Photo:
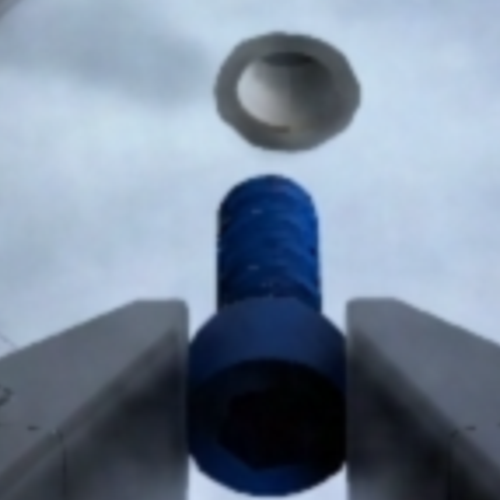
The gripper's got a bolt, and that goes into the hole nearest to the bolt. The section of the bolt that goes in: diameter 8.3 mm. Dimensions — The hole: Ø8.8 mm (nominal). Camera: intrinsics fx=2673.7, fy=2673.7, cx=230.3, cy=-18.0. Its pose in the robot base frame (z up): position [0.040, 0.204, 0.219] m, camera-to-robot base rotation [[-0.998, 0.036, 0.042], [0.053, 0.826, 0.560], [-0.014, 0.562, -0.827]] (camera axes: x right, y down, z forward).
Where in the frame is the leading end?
(267, 217)
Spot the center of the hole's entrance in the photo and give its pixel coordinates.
(287, 93)
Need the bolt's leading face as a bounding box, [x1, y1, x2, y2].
[217, 175, 318, 260]
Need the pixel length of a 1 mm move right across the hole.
11.5
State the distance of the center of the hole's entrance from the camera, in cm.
23.3 cm
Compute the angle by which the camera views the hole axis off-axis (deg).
37 deg
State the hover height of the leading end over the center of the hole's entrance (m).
0.0166 m
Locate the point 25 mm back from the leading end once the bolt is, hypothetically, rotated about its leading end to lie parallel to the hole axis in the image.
(267, 431)
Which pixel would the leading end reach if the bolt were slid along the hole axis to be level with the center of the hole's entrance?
(268, 97)
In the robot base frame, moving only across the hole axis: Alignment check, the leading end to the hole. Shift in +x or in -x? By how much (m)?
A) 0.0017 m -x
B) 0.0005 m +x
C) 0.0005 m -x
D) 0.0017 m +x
A
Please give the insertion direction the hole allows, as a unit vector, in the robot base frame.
[0.00, 0.00, -1.00]
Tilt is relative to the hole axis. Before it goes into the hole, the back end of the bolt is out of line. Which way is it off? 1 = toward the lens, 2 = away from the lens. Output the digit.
1
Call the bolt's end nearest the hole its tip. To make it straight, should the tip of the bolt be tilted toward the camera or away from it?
The tip should be tilted 7° toward the camera.
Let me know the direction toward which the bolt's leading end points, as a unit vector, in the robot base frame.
[0.01, 0.12, -0.99]
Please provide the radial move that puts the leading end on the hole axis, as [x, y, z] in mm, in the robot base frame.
[-1.7, -0.4, 0.0]
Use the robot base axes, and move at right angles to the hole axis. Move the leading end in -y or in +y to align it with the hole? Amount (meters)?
-y, 0.0004 m
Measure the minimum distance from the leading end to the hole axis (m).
0.0017 m
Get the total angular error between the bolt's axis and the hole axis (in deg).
7 deg
